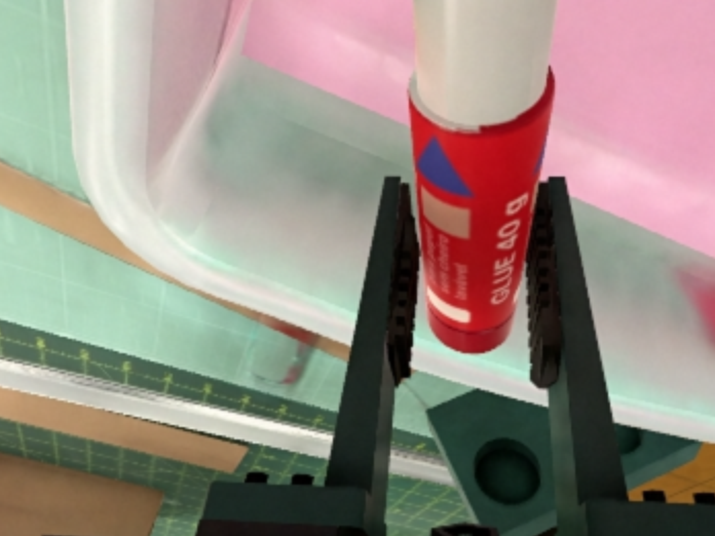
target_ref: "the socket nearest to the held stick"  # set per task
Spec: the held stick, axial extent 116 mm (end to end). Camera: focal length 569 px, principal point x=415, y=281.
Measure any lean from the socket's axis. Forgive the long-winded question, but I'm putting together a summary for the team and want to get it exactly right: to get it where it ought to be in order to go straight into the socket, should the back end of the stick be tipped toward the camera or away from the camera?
Away
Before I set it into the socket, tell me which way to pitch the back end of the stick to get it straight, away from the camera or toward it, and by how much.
Away from the camera by 9°
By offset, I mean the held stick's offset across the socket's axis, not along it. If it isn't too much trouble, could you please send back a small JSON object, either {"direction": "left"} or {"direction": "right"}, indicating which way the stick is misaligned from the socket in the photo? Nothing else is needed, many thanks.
{"direction": "left"}
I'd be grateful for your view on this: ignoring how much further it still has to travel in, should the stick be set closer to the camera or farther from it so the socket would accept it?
closer
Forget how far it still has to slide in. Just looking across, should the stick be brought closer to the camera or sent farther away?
closer
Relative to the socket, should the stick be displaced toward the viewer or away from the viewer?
Toward the viewer
